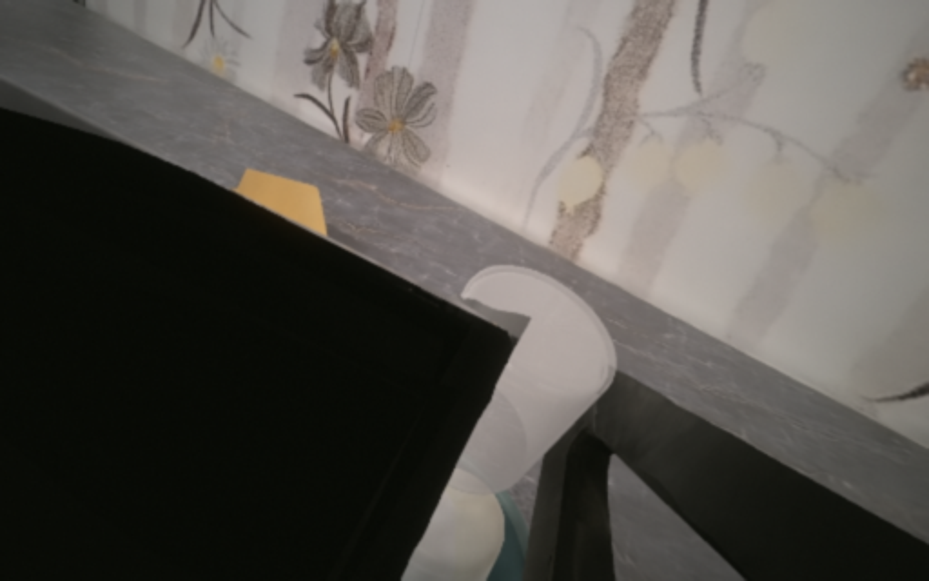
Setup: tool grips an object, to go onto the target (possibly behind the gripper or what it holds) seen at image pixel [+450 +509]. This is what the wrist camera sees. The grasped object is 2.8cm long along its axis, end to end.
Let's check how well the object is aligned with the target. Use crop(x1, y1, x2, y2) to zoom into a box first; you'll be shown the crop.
crop(250, 211, 620, 581)
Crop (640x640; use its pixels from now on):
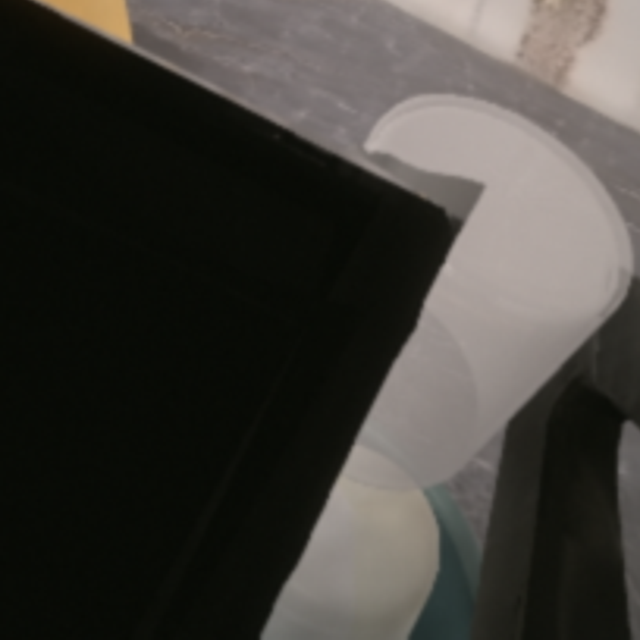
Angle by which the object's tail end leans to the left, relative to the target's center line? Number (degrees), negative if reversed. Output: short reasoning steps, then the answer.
Bottom at (373, 371)
20 mm back along its center line: (466, 249)
If it were straight, that would be at (429, 220)
The difference has a component of 44.9 px to the right
At about 11.19 px/mm, that's 44.9 / 11.19 = 4.0 mm
Its tail end leans asin(4.0 / 20) = 12° that way, so its bottom points to the left
Answer: -12
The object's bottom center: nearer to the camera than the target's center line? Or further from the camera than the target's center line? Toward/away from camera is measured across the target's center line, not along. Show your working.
Bottom at (373, 371), target at (346, 516)
Gap along the axis ≈ 17.7 mm
Pushed straight on, it lands at (334, 478)
Its miss has a component of 30.5 px further from the camera
Scale that way ≈ 7.68 px/mm
Offset = 30.5 / 7.68 = 4.0 mm
Answer: further
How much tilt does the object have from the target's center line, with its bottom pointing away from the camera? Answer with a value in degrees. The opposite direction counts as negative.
4
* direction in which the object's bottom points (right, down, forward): [-0.41, 0.69, 0.59]
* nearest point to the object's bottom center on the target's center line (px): (388, 408)
